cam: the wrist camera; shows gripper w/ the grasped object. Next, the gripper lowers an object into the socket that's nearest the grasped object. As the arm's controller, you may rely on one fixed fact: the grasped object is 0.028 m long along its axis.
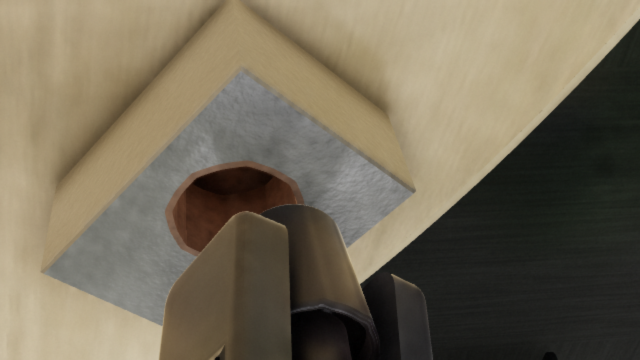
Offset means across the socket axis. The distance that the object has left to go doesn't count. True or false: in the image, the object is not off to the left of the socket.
True
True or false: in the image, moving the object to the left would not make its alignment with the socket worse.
True
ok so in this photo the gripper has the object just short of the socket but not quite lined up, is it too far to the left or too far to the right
too far to the right
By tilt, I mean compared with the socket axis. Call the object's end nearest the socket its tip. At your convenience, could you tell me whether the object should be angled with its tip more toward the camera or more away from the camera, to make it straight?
Toward
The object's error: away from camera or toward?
Toward the camera.
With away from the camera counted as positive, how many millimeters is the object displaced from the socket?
-3 mm
